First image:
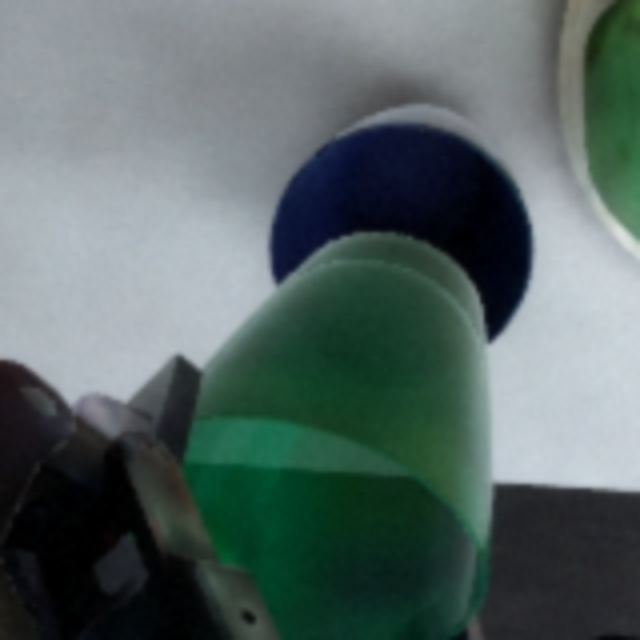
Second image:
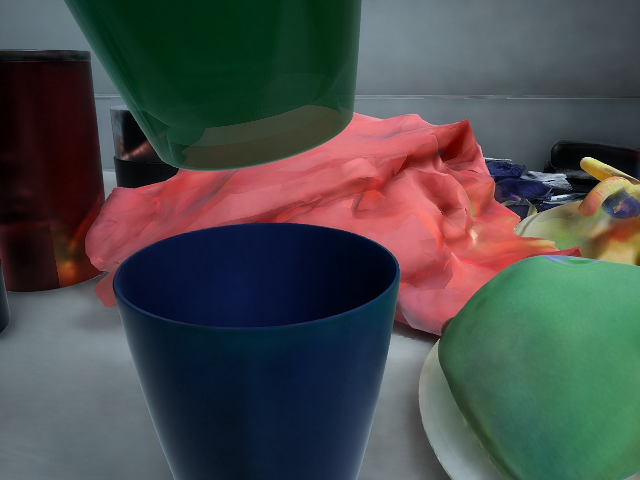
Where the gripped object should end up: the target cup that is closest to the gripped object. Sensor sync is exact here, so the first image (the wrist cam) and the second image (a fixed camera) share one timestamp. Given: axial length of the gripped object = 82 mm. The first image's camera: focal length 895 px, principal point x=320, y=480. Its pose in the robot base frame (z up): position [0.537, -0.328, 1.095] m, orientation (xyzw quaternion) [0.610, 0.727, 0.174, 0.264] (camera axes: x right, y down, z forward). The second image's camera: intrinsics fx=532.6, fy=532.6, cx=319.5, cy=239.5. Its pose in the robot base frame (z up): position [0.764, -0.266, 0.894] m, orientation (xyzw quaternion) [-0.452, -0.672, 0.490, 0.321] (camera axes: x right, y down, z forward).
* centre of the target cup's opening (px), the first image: x=398, y=260
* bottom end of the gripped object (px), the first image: x=387, y=313
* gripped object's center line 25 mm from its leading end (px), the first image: x=365, y=376
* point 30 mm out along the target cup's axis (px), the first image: x=387, y=302
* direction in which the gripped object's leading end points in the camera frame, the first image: [0.26, -0.73, 0.63]
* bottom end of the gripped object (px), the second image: x=257, y=133
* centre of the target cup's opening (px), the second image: x=261, y=265
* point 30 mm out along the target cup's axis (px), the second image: x=255, y=159
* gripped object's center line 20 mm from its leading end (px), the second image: x=238, y=54
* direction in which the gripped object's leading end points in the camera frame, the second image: [0.17, 0.86, 0.49]
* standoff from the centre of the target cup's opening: 37.0 mm
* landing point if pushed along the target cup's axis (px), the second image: x=263, y=265
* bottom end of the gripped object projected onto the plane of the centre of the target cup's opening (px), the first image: x=401, y=260
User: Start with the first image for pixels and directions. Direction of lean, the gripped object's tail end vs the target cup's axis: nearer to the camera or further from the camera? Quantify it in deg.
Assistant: 14° further
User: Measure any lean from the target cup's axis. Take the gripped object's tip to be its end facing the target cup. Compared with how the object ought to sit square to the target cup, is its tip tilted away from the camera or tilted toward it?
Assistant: Toward it
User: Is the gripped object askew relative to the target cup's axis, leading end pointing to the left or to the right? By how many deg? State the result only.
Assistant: 3° right
